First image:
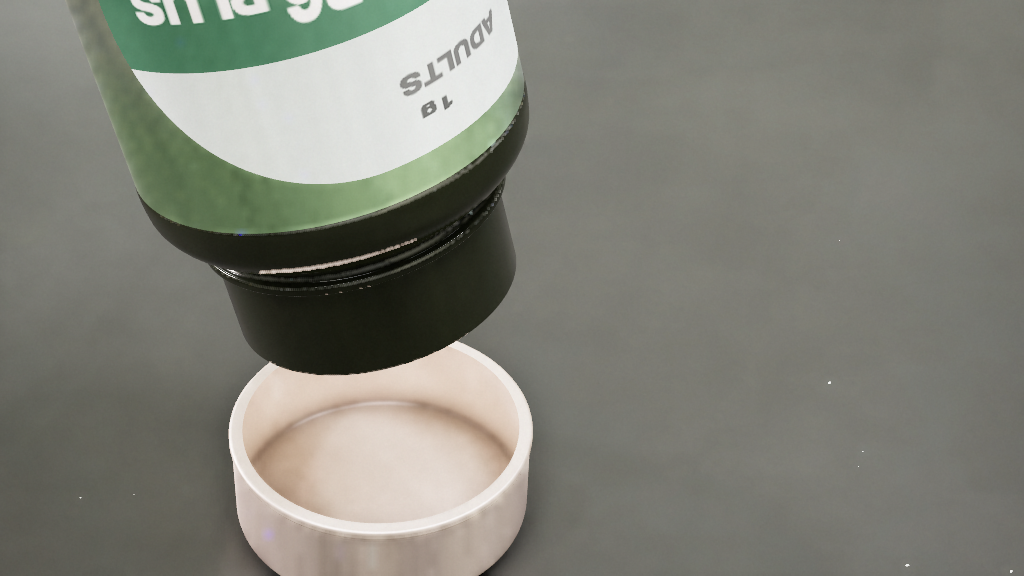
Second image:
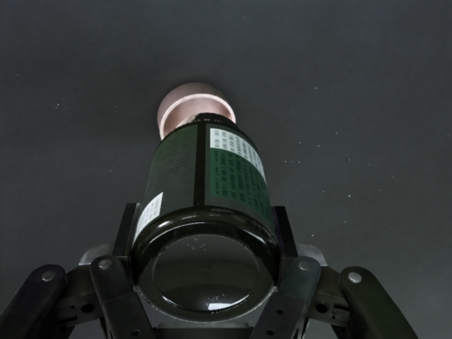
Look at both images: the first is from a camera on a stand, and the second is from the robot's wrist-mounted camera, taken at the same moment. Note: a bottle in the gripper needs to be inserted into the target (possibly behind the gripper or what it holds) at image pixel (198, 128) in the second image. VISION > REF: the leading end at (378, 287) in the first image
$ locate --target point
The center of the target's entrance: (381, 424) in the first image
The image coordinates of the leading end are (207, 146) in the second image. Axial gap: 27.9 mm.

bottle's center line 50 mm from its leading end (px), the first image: (299, 25)
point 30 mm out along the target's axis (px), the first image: (380, 291)
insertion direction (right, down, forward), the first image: [-0.04, 0.78, 0.62]
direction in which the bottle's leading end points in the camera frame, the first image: [0.20, 0.80, 0.56]
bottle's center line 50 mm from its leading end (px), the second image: (207, 190)
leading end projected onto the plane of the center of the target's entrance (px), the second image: (199, 123)
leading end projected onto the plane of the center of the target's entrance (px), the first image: (379, 410)
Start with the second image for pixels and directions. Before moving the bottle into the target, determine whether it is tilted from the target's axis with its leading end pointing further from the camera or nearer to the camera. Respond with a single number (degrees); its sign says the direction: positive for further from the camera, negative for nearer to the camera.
+10.3
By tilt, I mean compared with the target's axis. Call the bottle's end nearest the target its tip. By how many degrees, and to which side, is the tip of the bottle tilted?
9.7° to the right
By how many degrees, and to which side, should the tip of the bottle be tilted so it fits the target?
9.7° to the left
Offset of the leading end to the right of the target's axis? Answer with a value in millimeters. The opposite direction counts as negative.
+1.4
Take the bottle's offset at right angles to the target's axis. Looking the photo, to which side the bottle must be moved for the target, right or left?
Left
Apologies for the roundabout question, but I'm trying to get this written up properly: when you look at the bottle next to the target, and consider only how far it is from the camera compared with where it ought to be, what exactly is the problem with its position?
It's too close to the camera
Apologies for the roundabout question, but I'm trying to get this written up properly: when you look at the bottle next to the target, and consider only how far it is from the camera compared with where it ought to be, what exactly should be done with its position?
Move it farther from the camera
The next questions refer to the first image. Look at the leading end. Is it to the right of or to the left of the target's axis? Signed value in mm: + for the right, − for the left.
-0.3
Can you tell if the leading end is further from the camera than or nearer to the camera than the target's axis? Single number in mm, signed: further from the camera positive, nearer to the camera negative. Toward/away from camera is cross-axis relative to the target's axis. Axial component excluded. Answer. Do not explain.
+3.7
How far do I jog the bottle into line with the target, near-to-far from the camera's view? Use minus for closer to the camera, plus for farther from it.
-3.7 mm
